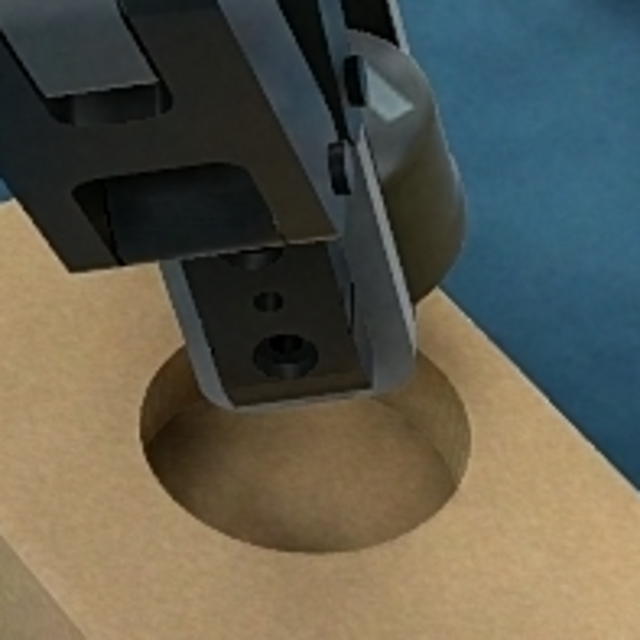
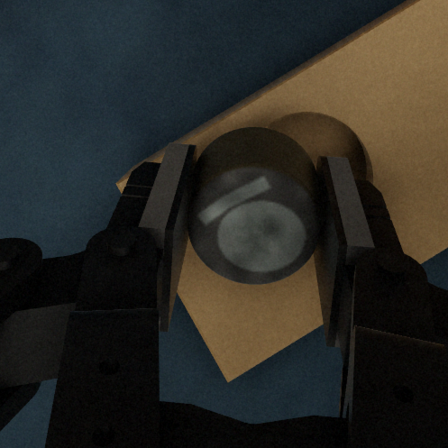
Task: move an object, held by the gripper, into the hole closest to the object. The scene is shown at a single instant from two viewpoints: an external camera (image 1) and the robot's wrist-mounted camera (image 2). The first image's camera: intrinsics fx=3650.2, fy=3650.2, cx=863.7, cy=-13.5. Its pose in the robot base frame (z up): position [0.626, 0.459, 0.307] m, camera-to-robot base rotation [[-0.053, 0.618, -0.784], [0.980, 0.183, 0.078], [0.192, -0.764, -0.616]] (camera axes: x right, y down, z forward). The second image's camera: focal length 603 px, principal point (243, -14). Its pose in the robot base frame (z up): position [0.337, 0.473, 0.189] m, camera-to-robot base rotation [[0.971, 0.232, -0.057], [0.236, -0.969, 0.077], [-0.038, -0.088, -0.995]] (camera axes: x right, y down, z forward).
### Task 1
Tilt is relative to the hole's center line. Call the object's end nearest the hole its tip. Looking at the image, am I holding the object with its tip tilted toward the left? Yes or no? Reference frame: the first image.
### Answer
No
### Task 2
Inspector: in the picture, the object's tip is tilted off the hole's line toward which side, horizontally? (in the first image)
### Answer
Right
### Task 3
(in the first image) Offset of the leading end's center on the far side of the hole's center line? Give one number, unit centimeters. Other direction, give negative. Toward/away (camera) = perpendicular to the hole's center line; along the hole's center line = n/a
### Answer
1.4
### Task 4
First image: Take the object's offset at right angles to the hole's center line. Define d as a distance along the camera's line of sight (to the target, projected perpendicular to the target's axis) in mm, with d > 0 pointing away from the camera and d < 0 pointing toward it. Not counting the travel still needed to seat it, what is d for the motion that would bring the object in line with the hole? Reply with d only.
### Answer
-14
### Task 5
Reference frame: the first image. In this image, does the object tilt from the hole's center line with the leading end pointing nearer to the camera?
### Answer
no
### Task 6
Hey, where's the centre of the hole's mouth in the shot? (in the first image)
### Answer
(306, 428)
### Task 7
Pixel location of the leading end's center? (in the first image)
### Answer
(325, 238)
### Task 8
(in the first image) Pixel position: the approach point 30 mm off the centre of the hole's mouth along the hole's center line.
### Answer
(336, 223)
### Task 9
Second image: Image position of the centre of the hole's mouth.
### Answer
(307, 177)
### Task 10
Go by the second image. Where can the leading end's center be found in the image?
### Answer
(254, 184)
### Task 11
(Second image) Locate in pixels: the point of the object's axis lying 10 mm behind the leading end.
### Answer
(254, 208)
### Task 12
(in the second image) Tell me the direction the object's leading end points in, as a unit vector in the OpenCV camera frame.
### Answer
[0.04, -0.21, 0.98]
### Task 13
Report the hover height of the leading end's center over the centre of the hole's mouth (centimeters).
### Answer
1.5
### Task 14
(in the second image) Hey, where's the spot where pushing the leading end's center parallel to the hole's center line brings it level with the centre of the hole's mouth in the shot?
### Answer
(255, 171)
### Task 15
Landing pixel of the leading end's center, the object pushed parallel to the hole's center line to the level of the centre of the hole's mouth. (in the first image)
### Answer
(311, 334)
